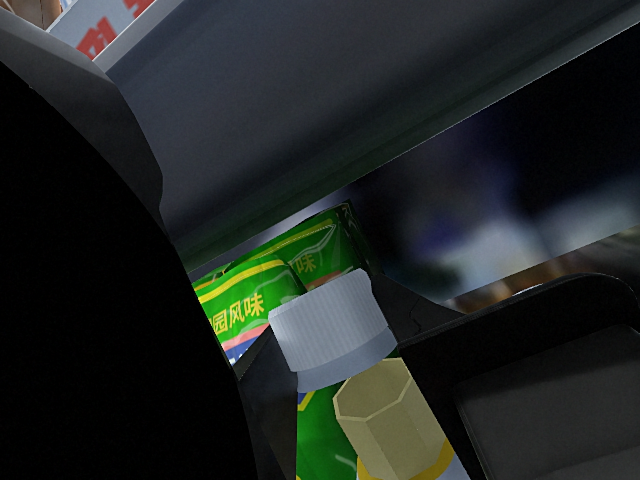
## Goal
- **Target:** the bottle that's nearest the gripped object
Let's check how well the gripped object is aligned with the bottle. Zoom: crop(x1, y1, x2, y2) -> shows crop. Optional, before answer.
crop(210, 220, 470, 480)
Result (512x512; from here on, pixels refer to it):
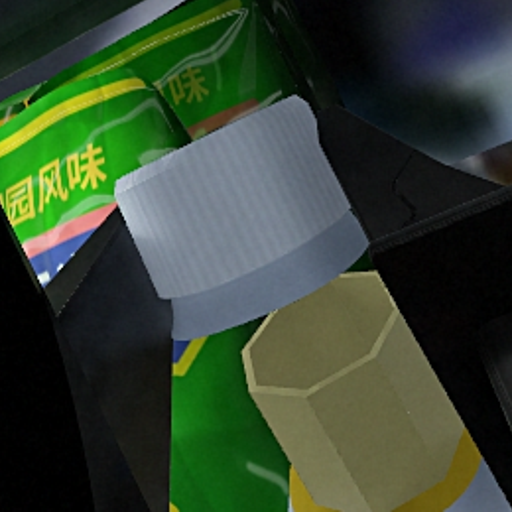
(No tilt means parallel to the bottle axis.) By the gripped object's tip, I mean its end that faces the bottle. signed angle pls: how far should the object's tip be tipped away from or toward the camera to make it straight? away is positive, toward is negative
+13°
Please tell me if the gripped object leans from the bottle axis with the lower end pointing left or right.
left
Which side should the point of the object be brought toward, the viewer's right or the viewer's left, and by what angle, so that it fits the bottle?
The viewer's right, 5°
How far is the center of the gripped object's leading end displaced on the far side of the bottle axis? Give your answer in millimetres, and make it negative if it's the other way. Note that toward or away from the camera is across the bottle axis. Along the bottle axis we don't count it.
0
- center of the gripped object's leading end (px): [273, 279]
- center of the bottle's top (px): [319, 327]
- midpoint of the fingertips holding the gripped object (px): [231, 180]
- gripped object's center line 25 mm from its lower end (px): [210, 144]
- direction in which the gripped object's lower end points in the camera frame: [0.43, 0.89, -0.14]
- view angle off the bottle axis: 60°
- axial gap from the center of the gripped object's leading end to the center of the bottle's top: 11 mm
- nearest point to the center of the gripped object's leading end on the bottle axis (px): [287, 272]
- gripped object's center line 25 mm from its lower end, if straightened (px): [201, 153]
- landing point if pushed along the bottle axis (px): [305, 334]
